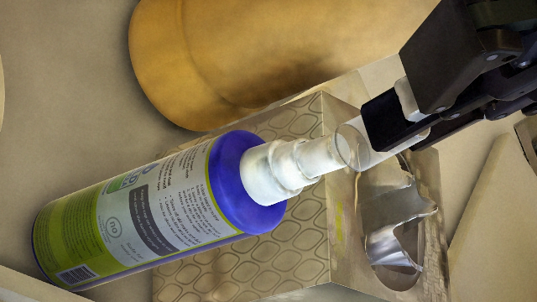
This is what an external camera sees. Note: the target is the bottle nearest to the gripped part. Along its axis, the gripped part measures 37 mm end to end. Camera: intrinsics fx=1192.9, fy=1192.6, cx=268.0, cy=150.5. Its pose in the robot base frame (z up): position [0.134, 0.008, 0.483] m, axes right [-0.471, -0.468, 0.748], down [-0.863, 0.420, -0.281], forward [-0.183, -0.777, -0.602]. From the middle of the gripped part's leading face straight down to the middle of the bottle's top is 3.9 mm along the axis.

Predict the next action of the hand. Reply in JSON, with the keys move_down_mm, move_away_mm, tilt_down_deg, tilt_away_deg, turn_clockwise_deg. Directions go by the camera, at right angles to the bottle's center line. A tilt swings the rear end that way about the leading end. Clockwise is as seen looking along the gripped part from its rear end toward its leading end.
{"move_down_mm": -1.1, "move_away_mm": -3.7, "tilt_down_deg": 6, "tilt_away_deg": 3, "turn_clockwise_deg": 0}

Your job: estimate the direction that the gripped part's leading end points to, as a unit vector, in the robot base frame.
[-0.11, -0.02, -0.99]

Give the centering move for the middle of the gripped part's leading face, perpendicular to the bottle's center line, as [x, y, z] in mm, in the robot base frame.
[2.0, 3.3, 0.0]

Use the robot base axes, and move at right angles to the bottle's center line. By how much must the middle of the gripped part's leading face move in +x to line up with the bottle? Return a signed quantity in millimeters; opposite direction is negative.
2

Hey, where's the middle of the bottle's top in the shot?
(340, 149)

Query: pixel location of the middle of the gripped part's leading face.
(352, 147)

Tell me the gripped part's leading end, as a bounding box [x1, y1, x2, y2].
[334, 123, 370, 171]

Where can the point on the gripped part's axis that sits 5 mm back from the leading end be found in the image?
(360, 143)

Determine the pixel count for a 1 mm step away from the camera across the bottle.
1.3

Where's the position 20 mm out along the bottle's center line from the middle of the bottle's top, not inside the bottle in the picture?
(376, 136)

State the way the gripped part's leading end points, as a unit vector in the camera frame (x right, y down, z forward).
[-0.68, 0.37, 0.63]

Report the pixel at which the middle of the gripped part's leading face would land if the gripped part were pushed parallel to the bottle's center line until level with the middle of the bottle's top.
(345, 150)

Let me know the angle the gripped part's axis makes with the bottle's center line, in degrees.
7 degrees
